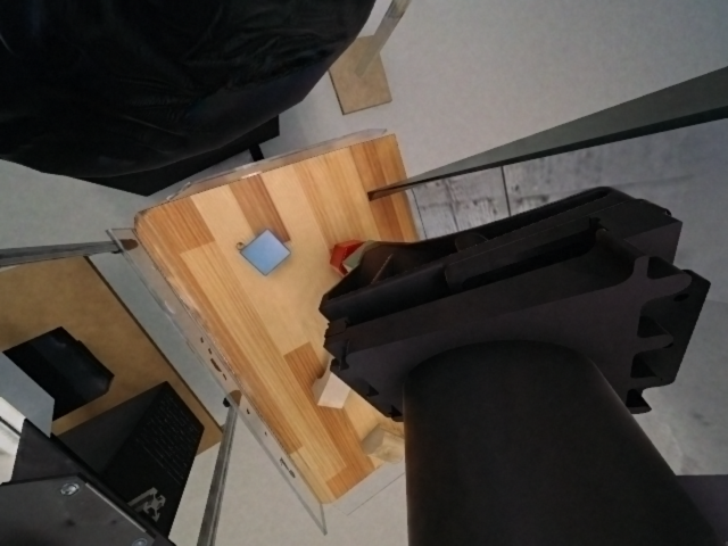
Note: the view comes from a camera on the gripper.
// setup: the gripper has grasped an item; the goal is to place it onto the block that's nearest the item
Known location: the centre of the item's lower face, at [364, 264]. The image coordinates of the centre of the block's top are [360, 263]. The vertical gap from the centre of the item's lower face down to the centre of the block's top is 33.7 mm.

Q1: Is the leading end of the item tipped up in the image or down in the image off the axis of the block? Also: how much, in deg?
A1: up, 1°
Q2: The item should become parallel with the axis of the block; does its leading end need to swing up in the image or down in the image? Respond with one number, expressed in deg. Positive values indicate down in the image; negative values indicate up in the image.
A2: 1
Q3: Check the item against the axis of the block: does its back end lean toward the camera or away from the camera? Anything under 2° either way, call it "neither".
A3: away
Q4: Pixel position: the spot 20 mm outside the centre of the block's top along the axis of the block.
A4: [369, 266]
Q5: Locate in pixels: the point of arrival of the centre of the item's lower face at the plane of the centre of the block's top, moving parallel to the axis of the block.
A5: [350, 259]
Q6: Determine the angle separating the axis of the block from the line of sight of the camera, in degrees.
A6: 22°
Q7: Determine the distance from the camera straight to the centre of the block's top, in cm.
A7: 21.6 cm
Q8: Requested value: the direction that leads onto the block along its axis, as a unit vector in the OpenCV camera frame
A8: [-0.37, -0.17, 0.91]
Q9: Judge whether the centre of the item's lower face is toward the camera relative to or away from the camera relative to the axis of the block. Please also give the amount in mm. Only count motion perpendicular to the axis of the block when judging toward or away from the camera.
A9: toward, 10.7 mm
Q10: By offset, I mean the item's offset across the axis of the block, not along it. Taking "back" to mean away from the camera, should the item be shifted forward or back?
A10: back
